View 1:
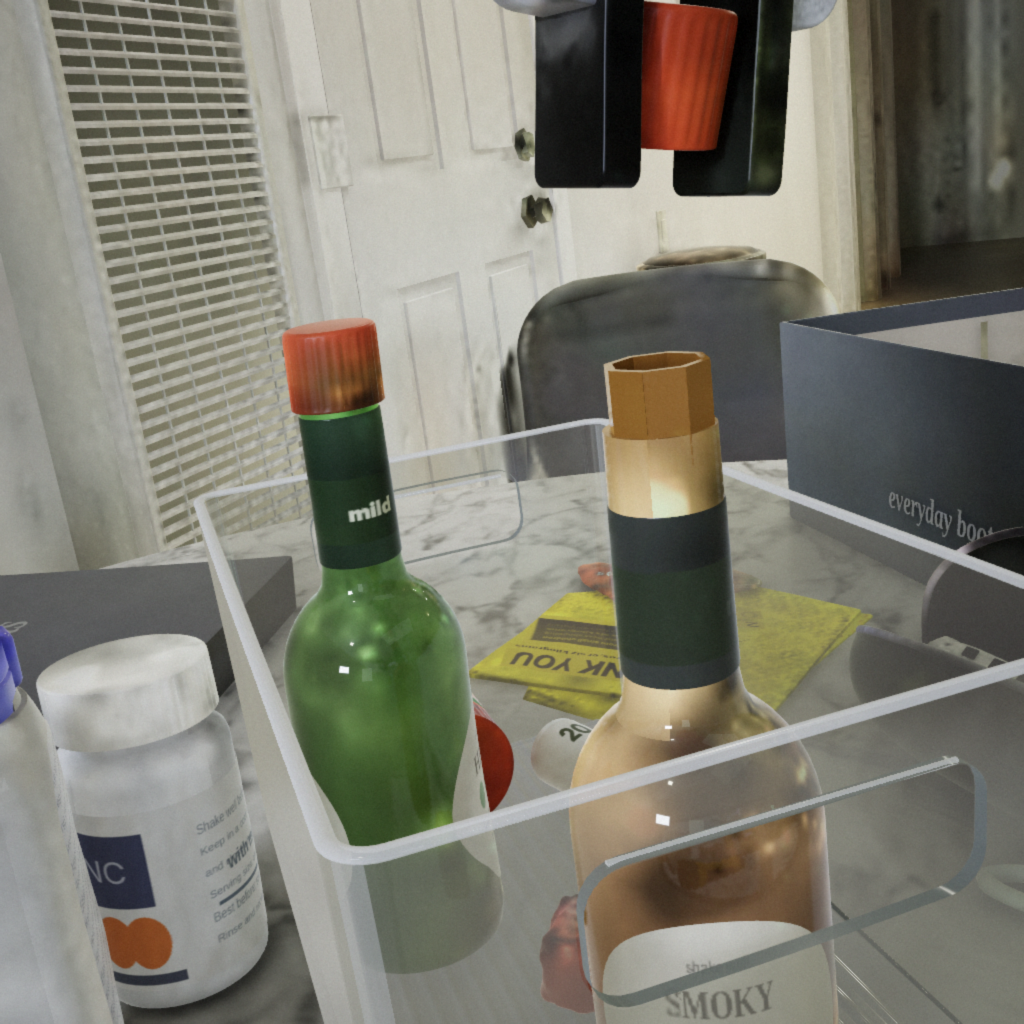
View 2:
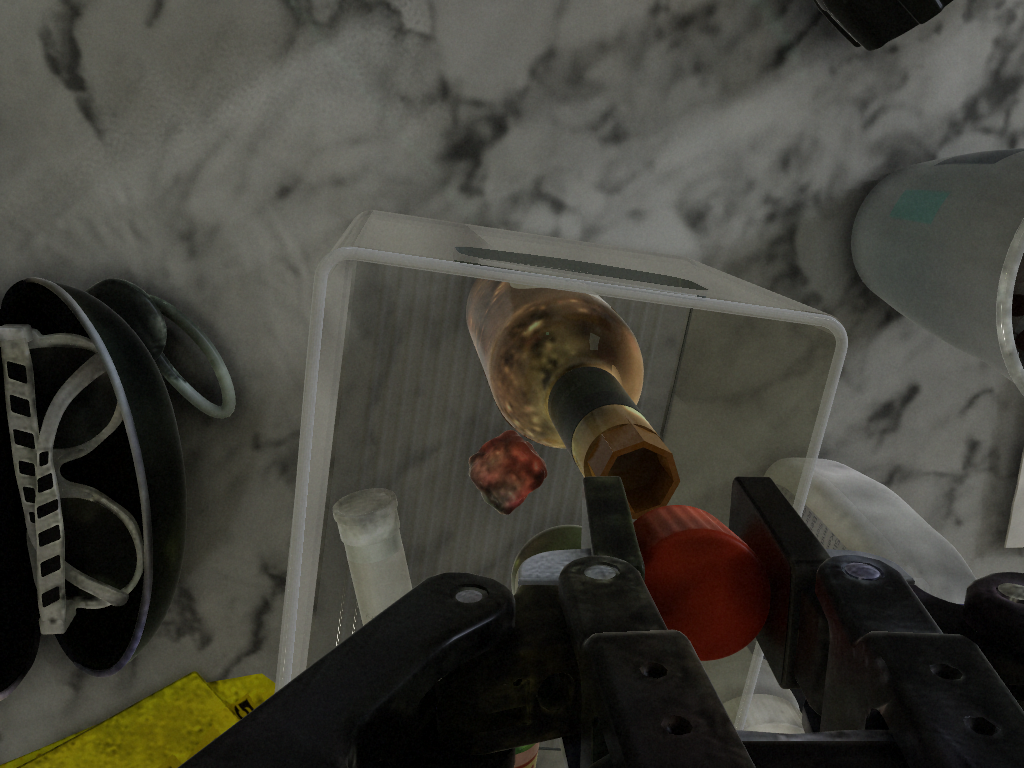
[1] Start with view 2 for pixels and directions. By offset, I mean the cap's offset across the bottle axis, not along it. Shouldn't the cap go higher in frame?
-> Yes

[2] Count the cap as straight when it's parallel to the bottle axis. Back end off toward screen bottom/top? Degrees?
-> Toward screen top, 10°

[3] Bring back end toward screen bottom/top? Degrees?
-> Toward screen bottom, 10°

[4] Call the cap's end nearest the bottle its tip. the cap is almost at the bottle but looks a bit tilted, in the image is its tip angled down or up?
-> its tip is angled down.

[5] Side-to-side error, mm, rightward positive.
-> -2.4 mm

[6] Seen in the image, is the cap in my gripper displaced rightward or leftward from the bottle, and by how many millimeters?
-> Leftward, 2.4 mm

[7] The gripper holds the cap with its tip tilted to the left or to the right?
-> The tip is tilted to the right.

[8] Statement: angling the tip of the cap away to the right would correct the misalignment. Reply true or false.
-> false
